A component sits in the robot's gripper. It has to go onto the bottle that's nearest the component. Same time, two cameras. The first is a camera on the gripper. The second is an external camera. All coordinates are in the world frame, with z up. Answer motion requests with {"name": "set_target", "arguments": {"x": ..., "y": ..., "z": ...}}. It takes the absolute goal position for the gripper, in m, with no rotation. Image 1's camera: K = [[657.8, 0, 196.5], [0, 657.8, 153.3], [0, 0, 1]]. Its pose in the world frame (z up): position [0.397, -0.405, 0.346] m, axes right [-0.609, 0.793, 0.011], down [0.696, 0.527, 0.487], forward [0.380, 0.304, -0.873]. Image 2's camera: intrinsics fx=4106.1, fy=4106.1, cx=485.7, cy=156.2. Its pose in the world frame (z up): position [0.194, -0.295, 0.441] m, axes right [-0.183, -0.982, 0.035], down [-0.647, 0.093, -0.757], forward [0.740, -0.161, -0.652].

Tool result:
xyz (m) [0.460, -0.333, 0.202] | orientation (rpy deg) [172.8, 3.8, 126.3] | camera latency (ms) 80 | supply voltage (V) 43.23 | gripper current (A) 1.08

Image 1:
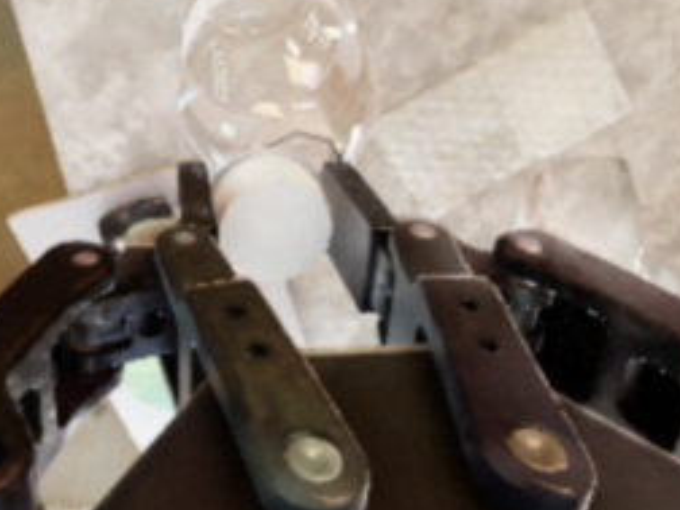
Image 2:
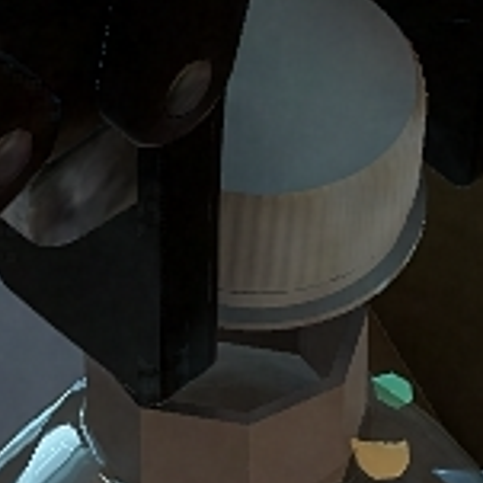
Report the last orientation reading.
[172.8, 3.8, 126.3]
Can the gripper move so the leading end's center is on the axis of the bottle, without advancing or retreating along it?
{"name": "set_target", "arguments": {"x": 0.449, "y": -0.329, "z": 0.202}}
